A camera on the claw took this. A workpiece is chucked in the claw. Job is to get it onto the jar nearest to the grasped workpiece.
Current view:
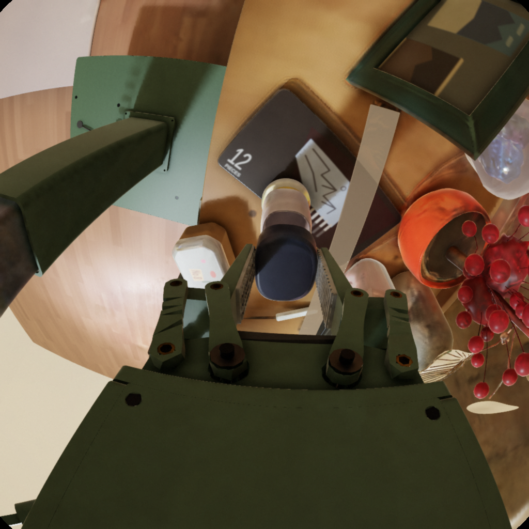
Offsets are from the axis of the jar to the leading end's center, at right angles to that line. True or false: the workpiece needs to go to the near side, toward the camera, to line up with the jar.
True

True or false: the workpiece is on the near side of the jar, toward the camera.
False
